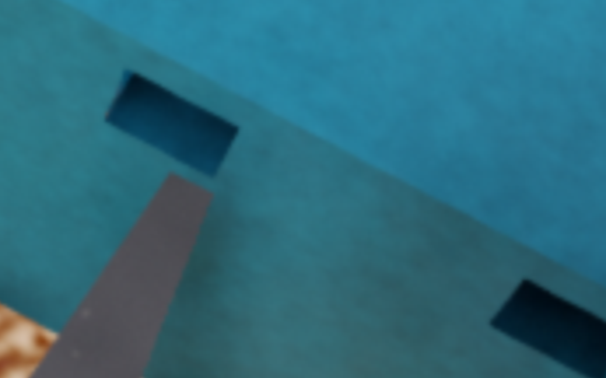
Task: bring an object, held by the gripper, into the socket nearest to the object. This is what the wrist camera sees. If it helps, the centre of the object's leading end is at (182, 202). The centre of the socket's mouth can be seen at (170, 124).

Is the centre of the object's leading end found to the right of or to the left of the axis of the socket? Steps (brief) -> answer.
Leading end at (182, 202), socket at (170, 124)
Gap along the axis ≈ 7.0 mm
Pushed straight in, it lands at (214, 145)
Its miss has a component of 48.6 px to the right
Scale that way ≈ 11.67 px/mm
Offset = 48.6 / 11.67 = 4.2 mm
Final answer: Right

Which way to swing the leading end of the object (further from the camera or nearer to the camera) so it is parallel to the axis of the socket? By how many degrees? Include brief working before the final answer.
Leading end at (182, 202)
10 mm back along its center line: (140, 282)
If it were straight, that would be at (135, 288)
The difference has a component of 7.3 px nearer to the camera
At about 7.12 px/mm, that's 7.3 / 7.12 = 1.0 mm
Its back end leans asin(1.0 / 10) = 6° that way, so its leading end points further from the camera
Final answer: 6 degrees nearer

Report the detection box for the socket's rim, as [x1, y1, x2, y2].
[103, 67, 239, 179]

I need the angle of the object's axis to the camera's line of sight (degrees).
47

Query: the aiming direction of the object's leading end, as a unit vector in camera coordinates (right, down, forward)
[0.37, -0.61, 0.70]

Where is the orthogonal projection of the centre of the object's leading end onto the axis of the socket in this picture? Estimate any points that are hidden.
(138, 179)

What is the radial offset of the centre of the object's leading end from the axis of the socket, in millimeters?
4.2
